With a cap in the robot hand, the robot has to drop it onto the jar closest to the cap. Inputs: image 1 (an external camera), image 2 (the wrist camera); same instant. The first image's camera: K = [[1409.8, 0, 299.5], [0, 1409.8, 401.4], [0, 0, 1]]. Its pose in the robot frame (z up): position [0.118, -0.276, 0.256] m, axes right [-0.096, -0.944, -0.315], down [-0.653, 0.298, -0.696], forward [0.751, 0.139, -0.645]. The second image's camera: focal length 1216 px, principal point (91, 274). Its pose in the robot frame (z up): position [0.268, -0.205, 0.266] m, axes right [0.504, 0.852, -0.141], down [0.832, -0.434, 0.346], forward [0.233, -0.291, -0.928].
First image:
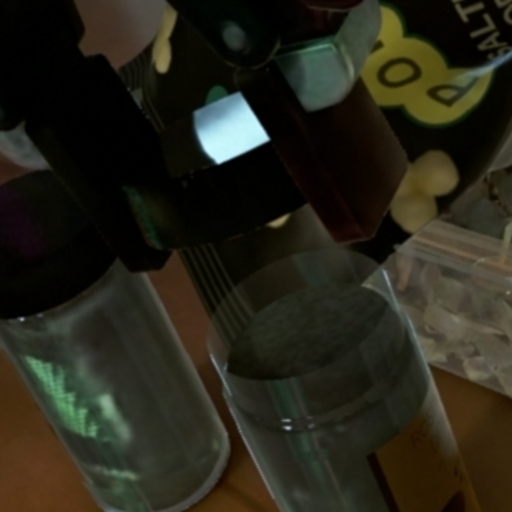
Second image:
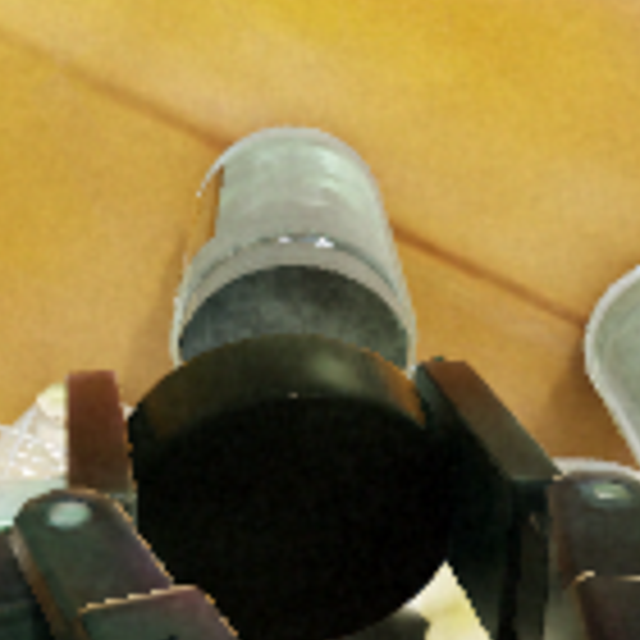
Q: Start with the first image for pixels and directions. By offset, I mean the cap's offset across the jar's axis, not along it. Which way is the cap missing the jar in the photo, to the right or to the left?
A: It's missing it to the right.
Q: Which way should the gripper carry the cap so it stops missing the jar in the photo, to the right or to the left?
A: It should carry it to the left.
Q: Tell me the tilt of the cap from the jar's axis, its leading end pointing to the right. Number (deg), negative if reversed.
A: +1
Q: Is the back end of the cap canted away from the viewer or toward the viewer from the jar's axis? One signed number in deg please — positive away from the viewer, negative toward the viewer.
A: +15
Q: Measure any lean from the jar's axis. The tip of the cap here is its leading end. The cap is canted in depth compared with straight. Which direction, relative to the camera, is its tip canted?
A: Toward the camera
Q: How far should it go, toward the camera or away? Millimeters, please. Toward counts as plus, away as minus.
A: -3 mm
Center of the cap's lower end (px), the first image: (252, 190)
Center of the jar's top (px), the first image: (309, 341)
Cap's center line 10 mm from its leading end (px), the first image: (231, 141)
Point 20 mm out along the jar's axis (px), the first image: (278, 268)
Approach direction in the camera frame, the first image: [0.31, 0.70, 0.65]
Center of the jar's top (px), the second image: (293, 357)
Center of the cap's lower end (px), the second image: (273, 466)
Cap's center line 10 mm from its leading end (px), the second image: (286, 517)
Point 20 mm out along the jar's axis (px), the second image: (294, 411)
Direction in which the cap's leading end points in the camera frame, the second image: [-0.03, -0.52, 0.85]
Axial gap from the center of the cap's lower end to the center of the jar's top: 0.041 m
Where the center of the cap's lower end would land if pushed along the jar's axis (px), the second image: (274, 346)
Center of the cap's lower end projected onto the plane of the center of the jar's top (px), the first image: (320, 348)
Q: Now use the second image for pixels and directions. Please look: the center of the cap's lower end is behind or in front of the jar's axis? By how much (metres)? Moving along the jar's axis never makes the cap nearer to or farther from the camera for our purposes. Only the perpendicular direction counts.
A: In front, 0.002 m
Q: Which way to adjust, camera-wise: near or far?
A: Far.
